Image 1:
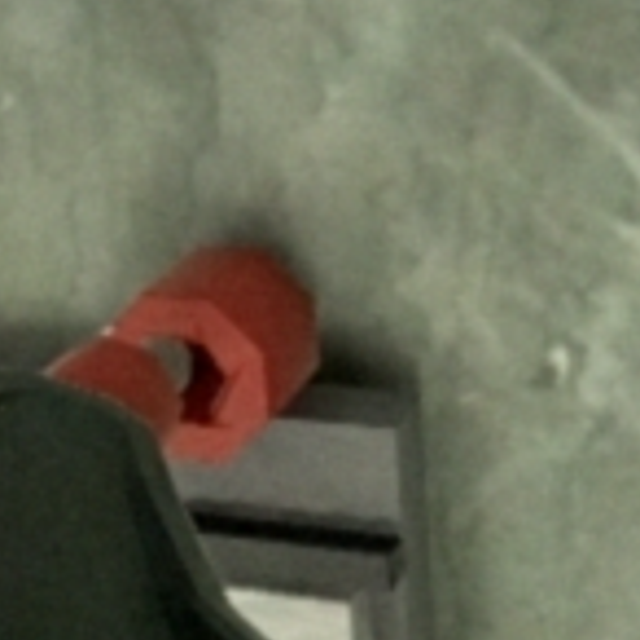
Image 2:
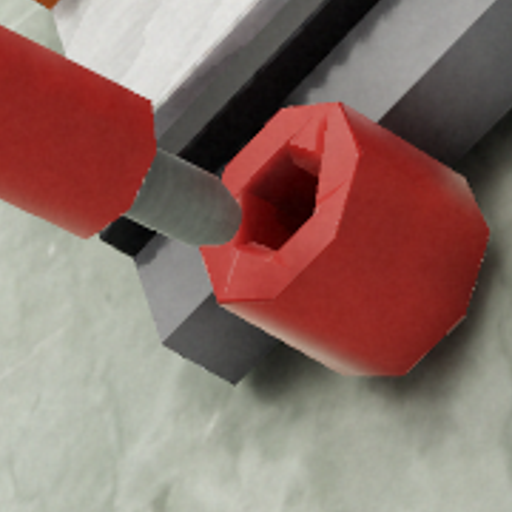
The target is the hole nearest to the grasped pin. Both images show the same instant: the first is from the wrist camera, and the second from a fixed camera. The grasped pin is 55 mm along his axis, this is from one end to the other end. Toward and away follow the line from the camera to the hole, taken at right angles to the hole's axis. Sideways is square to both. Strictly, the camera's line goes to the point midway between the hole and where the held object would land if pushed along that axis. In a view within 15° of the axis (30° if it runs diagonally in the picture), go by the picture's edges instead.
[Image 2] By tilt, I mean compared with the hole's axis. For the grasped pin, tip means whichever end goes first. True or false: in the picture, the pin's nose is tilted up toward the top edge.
True

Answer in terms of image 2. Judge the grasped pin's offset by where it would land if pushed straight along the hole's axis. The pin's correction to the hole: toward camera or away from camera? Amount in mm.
Away from camera, 3.7 mm.

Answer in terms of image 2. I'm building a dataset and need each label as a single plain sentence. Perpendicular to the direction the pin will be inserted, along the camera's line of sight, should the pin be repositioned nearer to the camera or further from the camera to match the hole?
It should be repositioned further from the camera.

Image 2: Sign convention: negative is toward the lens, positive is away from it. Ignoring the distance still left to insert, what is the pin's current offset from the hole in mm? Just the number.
-3.7

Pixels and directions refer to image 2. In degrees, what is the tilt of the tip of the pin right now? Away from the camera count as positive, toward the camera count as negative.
+2.7°

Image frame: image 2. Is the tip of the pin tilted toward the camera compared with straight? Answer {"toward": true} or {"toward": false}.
{"toward": false}

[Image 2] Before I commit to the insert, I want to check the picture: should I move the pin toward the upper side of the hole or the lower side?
Move it toward the upper side in the picture.
